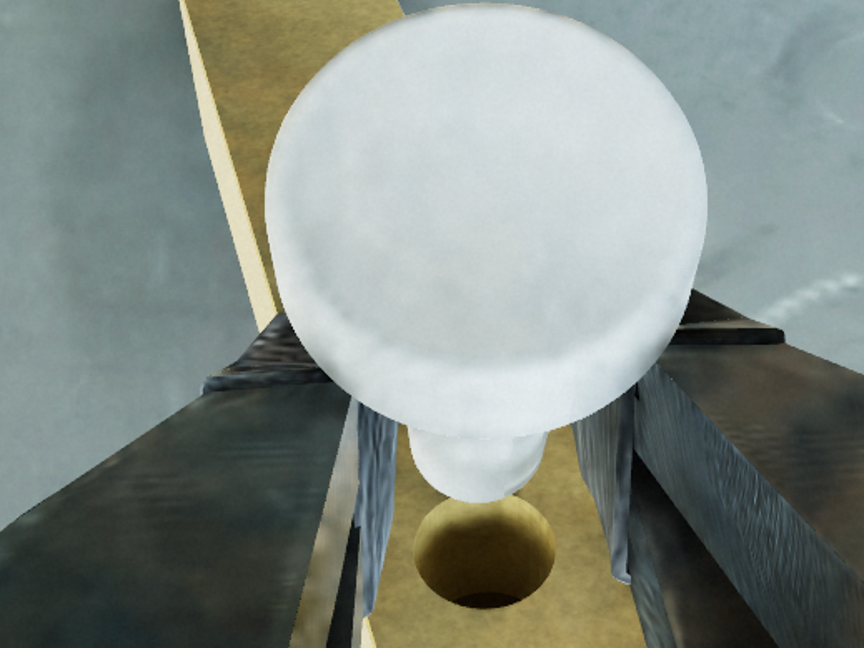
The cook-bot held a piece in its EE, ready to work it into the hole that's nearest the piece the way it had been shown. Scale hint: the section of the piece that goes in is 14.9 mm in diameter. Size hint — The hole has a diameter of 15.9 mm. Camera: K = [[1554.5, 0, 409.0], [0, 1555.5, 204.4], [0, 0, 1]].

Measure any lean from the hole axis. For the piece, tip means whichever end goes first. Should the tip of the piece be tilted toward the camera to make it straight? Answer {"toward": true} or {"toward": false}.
{"toward": true}

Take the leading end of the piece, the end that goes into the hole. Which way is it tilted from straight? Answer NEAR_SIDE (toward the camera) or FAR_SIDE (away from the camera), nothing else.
FAR_SIDE
